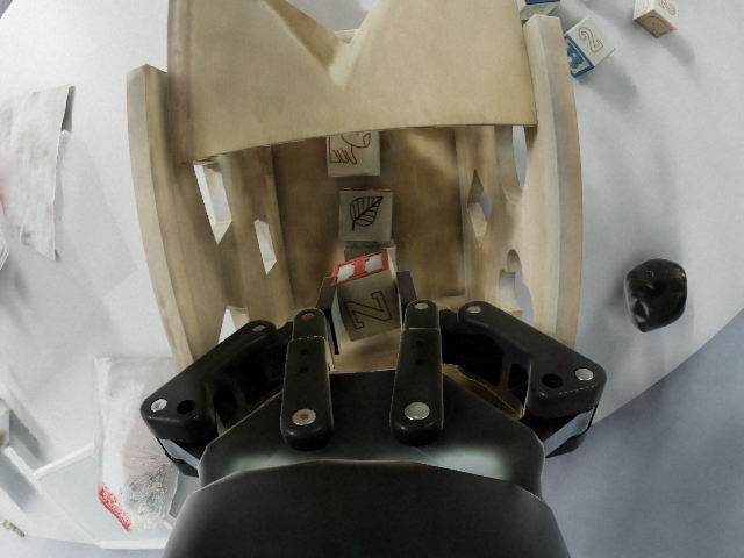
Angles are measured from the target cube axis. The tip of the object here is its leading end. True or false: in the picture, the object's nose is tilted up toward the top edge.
True

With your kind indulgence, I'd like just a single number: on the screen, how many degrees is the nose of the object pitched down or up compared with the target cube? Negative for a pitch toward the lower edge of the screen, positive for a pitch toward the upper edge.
+7°

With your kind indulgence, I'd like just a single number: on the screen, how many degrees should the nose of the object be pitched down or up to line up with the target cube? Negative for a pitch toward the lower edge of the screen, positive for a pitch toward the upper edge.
-7°

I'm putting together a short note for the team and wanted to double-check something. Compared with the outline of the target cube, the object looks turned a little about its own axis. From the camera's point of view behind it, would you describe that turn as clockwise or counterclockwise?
Counterclockwise

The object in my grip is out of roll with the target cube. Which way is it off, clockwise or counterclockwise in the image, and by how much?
Counterclockwise, by 16°.
